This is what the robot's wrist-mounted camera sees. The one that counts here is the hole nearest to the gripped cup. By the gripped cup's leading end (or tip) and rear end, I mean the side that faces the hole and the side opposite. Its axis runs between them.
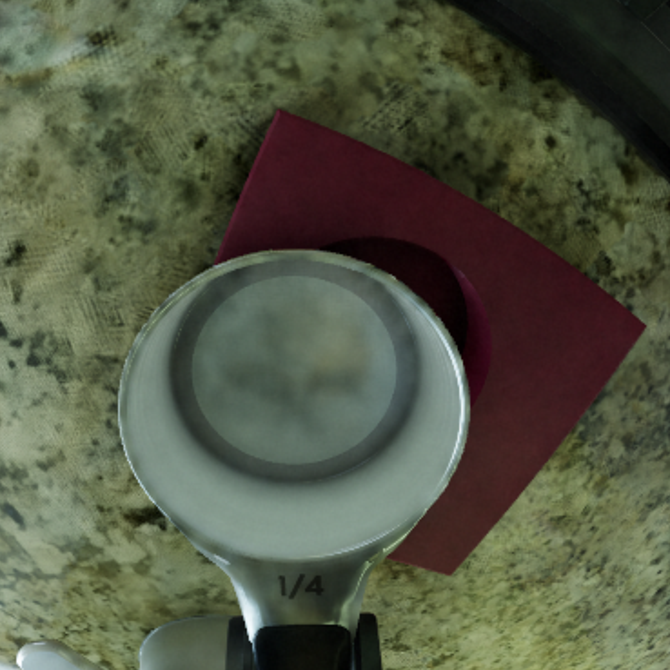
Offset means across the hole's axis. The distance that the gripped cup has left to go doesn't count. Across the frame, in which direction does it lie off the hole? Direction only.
left

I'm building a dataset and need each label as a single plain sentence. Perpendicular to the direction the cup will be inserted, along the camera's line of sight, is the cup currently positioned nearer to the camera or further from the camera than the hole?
It is positioned nearer to the camera.

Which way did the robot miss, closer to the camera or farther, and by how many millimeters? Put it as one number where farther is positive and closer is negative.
-4.1 mm

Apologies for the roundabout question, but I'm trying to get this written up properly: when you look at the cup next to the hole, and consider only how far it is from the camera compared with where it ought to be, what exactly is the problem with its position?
It's too close to the camera

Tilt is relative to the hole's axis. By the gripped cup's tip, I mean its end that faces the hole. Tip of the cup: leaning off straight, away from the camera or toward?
Away
